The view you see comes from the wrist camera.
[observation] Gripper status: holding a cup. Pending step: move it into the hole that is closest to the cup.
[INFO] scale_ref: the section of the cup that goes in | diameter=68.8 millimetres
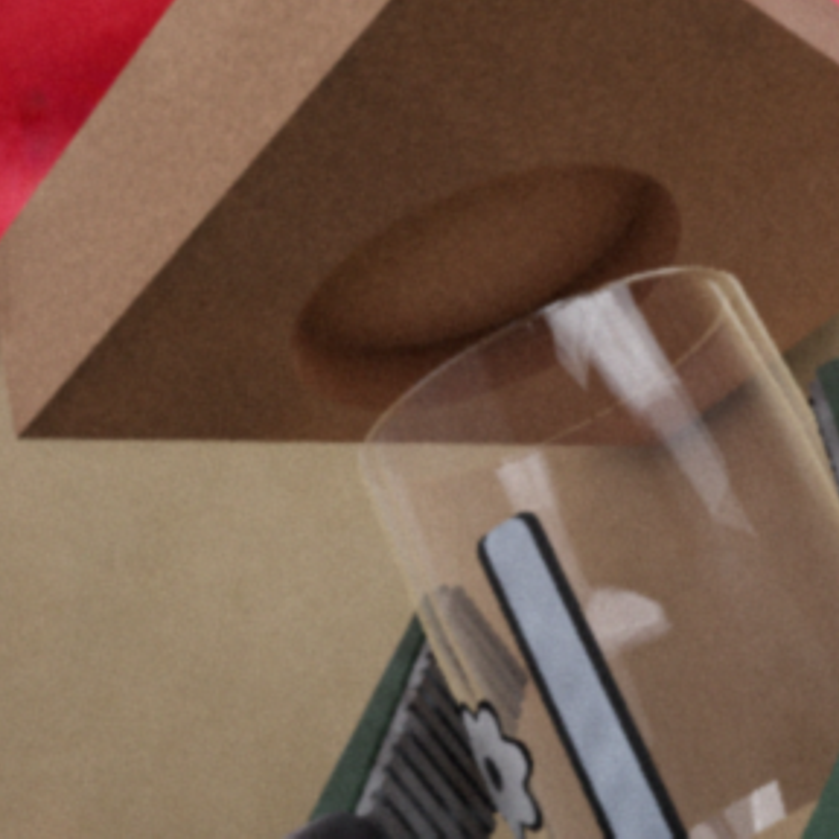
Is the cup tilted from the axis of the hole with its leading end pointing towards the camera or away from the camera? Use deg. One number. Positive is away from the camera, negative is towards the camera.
-6
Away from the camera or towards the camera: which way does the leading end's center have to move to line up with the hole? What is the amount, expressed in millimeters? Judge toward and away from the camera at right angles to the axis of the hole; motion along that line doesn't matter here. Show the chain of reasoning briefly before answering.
Leading end at [556, 382], hole at [497, 300]
Gap along the axis ≈ 23.3 mm
Pushed straight in, it lands at [506, 271]
Its miss has a component of 23.7 px towards the camera
Scale that way ≈ 2.71 px/mm
Offset = 23.7 / 2.71 = 8.7 mm
Answer: away, 8.7 mm
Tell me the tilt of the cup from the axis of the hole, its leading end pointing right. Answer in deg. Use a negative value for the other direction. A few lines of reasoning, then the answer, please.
Leading end at [556, 382]
50 mm back along its center line: [697, 667]
If it were straight, that would be at [686, 670]
The difference has a component of 11.5 px right
At about 6.82 px/mm, that's 11.5 / 6.82 = 1.7 mm
Its rear end leans asin(1.7 / 50) = 2° that way, so its leading end points left
Answer: -2
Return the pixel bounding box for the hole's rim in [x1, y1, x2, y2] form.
[290, 164, 680, 409]
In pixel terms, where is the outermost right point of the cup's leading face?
[738, 292]
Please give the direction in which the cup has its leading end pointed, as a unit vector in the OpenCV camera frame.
[-0.45, -0.82, 0.34]
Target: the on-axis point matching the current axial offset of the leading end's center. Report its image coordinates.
[545, 408]
